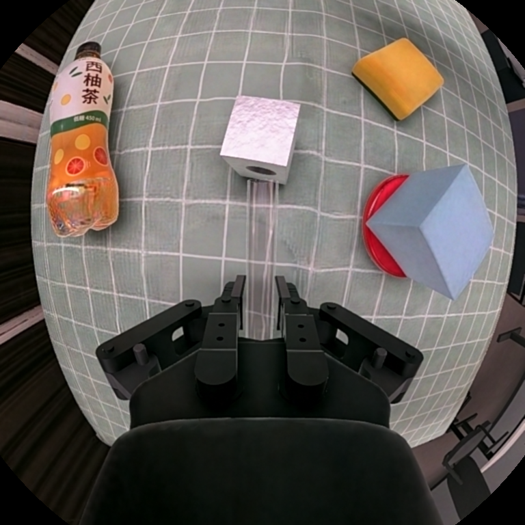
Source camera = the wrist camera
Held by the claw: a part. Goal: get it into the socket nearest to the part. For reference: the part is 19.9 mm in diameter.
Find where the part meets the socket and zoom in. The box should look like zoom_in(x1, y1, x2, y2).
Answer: zoom_in(190, 130, 340, 280)
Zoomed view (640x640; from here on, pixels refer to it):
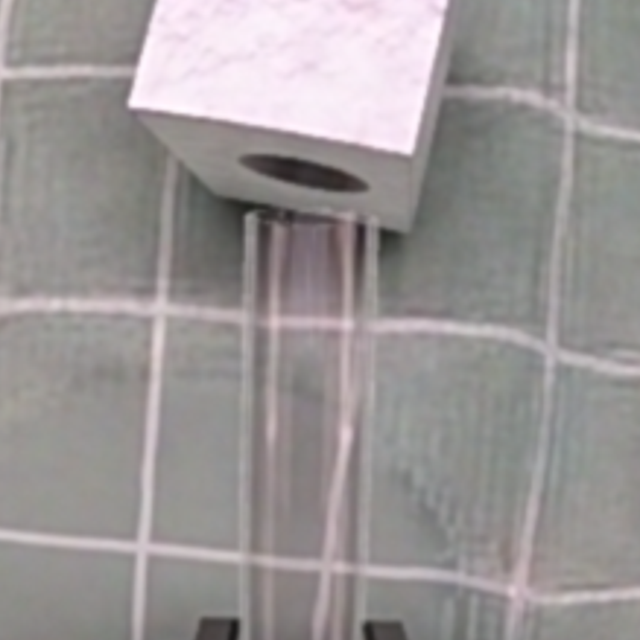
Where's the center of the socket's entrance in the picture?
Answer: (303, 174)
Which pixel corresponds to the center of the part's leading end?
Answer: (312, 216)
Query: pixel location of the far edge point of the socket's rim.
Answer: (301, 186)
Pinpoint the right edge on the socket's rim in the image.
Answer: (369, 189)
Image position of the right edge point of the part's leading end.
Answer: (377, 219)
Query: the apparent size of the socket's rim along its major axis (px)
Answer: 135 px
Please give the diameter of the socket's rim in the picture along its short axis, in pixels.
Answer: 26 px
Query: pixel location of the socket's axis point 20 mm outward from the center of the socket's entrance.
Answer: (275, 297)
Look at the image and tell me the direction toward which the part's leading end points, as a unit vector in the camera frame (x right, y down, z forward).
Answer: [0.03, -0.98, -0.22]
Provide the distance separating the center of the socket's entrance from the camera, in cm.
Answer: 15.2 cm
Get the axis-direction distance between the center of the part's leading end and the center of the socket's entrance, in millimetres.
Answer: 6.7 mm
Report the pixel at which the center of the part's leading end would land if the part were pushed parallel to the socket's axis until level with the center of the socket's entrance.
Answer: (322, 175)
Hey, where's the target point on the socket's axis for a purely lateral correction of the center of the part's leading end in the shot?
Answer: (294, 215)
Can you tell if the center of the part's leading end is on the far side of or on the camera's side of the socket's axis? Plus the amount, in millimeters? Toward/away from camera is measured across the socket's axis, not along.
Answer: Hard to tell from this view: somewhere between 10.0 mm to the camera's side and 0.0 mm. A closer look or another angle would help.
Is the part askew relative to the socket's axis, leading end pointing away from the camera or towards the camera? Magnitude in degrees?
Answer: Towards, 1°
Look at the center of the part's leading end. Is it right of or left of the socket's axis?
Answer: Right
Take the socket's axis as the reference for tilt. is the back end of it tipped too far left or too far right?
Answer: right
